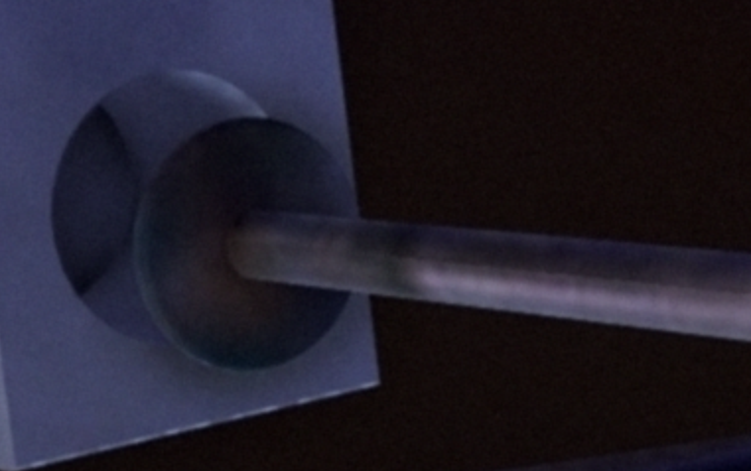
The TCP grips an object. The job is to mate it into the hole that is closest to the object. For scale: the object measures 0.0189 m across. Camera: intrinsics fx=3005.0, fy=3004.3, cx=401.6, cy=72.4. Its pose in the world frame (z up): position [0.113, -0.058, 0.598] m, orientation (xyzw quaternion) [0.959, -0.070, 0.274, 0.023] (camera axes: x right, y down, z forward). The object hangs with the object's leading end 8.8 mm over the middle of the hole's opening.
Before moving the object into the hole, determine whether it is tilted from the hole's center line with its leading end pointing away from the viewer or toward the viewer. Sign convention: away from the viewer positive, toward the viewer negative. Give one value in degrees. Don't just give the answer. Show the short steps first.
Leading end at [243, 243]
50 mm back along its center line: [658, 286]
If it were straight, that would be at [642, 287]
The difference has a component of 15.7 px away from the viewer
At about 13.23 px/mm, that's 15.7 / 13.23 = 1.2 mm
Its rear end leans asin(1.2 / 50) = 1° that way, so its leading end points toward the viewer
Answer: -1
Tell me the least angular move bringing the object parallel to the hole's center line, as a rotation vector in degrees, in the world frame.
[0, -1, 0]
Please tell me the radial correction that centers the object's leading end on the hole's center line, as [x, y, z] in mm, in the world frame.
[-0.7, 2.4, 0.0]
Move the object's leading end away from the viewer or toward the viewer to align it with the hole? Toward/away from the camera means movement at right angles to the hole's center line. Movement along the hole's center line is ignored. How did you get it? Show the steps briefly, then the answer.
Leading end at [243, 243], hole at [176, 207]
Gap along the axis ≈ 8.8 mm
Pushed straight in, it lands at [187, 237]
Its miss has a component of 14.6 px away from the viewer
Scale that way ≈ 11.49 px/mm
Offset = 14.6 / 11.49 = 1.3 mm
Answer: toward
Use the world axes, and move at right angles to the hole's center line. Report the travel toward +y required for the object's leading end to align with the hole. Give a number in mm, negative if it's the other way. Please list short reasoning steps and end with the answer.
Move toward the bottom of the picture ≈ -2.2 mm, along [-0.26, -0.96, 0.00]
Move away from the viewer ≈ -1.3 mm, along [0.96, -0.26, 0.00]
y: -2.2 × -0.96 + -1.3 × -0.26 = 2.4 mm
Answer: 2.4
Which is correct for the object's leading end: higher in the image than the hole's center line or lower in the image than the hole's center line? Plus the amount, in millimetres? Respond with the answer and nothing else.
lower, 2.2 mm
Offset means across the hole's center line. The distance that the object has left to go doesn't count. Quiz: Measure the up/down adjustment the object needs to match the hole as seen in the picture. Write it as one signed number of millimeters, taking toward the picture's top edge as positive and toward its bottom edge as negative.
+2.2 mm
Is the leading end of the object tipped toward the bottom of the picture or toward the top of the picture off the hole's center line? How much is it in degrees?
0°
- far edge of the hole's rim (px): [295, 220]
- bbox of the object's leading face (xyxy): [130, 116, 350, 369]
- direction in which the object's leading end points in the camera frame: [-0.55, -0.01, 0.84]
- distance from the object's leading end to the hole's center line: 2.5 mm
